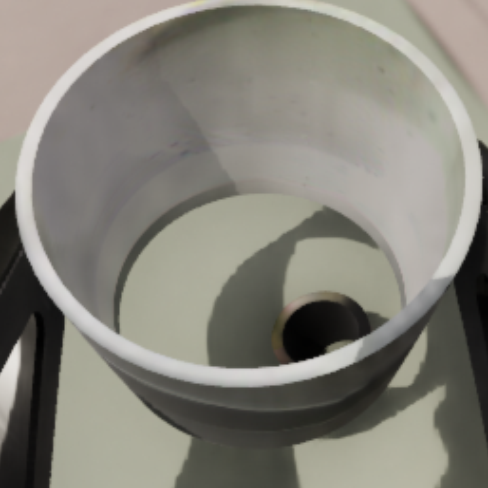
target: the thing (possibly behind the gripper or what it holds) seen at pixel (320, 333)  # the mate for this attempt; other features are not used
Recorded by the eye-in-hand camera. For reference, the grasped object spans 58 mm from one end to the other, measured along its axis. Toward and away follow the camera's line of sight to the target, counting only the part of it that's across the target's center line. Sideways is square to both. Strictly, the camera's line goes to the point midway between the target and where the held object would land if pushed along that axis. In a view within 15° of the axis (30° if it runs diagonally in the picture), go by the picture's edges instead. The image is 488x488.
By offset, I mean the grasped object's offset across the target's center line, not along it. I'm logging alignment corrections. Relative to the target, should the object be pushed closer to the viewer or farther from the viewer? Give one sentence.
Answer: It should be pushed closer to the viewer.
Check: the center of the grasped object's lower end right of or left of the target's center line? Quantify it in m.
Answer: left, 0.006 m
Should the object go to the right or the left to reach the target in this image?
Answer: The right
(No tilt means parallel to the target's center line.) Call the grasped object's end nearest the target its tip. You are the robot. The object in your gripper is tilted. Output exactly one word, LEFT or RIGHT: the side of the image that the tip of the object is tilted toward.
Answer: LEFT
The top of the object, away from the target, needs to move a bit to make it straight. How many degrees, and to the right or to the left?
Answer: 10° to the left
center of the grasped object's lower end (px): (259, 309)
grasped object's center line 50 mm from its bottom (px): (249, 192)
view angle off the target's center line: 17 degrees
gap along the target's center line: 0.007 m
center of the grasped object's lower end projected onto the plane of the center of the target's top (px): (268, 319)
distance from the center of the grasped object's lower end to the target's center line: 0.010 m
